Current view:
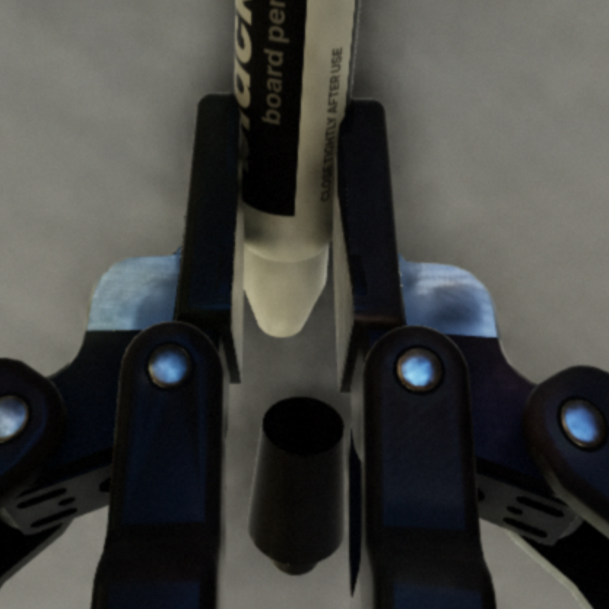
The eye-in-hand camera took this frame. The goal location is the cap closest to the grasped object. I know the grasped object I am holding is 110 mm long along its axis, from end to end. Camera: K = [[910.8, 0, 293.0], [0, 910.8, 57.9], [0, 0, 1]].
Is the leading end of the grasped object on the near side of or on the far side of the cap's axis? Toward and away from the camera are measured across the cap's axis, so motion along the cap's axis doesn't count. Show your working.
Leading end at [280, 320], cap at [303, 426]
Gap along the axis ≈ 21.2 mm
Pushed straight in, it lands at [275, 419]
Its miss has a component of 5.2 px to the far side
Scale that way ≈ 4.0 px/mm
Offset = 5.2 / 4.0 = 1.3 mm
Answer: Far side
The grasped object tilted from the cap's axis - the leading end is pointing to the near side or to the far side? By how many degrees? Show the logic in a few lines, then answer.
If it were straight, the grasped object would be seen about 54° from end-on
It's seen about 47° from end-on
Its back end leans 54 - 47 = 7° to the near side, so its leading end points to the far side
Answer: 7° to the far side
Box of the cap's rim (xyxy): [263, 398, 342, 456]
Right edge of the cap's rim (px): [343, 429]
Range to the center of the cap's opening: 17.5 cm
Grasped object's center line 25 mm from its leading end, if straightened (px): [287, 191]
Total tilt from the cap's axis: 7°
